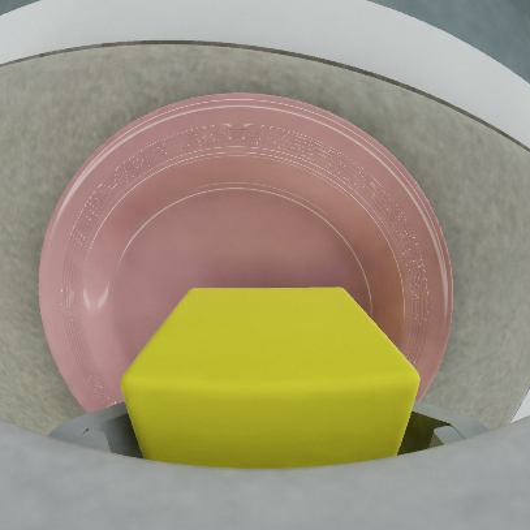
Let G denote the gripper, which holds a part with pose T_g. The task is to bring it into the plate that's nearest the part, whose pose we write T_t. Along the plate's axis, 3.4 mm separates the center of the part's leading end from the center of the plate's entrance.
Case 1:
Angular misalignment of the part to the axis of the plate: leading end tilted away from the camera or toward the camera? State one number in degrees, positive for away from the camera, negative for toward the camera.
1
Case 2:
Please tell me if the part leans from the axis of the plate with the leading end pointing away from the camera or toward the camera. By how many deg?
1° away
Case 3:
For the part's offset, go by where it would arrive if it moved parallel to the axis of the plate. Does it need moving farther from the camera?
No.
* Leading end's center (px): x=267, y=357
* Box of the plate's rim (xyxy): [41, 100, 446, 483]
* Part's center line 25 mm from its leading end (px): x=268, y=394
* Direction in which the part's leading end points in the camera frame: [-0.03, -0.22, 0.97]
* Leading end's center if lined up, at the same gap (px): x=231, y=349
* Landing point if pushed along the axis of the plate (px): x=267, y=353
